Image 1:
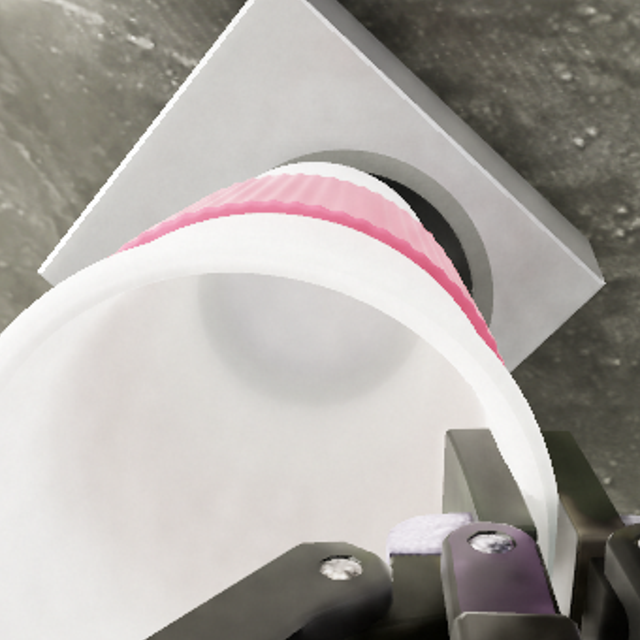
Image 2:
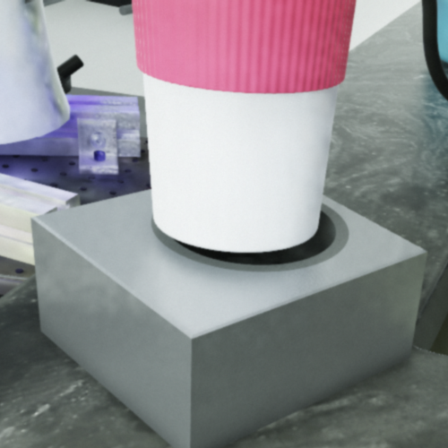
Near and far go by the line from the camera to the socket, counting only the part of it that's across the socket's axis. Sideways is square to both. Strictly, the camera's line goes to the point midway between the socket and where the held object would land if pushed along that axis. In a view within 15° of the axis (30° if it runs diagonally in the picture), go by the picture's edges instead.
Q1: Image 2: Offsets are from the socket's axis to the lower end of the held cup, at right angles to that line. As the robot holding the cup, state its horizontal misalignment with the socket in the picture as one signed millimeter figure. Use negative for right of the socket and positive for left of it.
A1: +6 mm
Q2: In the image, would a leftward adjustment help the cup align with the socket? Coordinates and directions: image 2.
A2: No
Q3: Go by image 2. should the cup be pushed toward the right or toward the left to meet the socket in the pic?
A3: toward the right
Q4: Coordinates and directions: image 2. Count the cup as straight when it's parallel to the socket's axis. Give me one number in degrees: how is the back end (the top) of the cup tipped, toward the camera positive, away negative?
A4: -5°
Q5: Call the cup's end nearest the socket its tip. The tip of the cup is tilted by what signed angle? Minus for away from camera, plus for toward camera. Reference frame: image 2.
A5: +5°
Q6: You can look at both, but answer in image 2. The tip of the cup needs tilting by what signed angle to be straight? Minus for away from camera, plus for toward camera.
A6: -5°
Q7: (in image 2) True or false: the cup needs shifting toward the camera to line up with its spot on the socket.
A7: False
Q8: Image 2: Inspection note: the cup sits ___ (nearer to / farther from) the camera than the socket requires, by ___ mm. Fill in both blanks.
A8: Nearer to, 7 mm
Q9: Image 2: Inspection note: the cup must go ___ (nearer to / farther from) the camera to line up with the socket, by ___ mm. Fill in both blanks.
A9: Farther from, 7 mm
